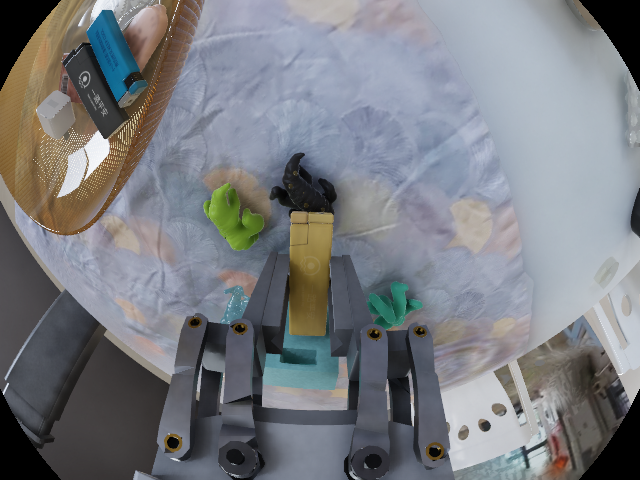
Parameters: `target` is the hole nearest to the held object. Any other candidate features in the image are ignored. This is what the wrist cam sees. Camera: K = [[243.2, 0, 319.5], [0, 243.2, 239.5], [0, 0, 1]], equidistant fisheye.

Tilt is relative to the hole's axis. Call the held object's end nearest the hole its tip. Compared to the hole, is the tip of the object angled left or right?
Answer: Left.
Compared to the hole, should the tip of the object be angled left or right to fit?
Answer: Right.
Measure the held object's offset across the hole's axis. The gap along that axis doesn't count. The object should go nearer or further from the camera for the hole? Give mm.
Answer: Nearer, 15 mm.
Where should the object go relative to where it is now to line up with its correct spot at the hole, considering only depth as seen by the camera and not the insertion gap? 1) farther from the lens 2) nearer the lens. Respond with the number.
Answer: 2
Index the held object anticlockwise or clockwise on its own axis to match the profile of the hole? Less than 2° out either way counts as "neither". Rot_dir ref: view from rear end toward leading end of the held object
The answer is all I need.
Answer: clockwise
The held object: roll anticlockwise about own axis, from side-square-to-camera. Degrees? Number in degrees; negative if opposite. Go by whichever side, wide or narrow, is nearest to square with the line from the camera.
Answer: 1
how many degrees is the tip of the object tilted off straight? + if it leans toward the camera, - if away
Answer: +20°
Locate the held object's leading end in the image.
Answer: (307, 332)
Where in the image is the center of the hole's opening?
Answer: (299, 356)
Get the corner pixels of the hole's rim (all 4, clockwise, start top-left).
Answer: (281, 347), (318, 350), (317, 365), (279, 362)
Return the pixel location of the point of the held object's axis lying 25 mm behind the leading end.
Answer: (308, 299)
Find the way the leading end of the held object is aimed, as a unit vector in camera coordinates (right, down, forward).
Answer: [-0.05, 0.97, 0.23]
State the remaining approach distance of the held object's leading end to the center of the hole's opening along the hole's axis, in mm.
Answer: 8 mm
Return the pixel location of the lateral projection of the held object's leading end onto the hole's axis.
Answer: (298, 350)
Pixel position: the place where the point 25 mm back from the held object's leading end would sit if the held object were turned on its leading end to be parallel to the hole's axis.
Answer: (307, 308)
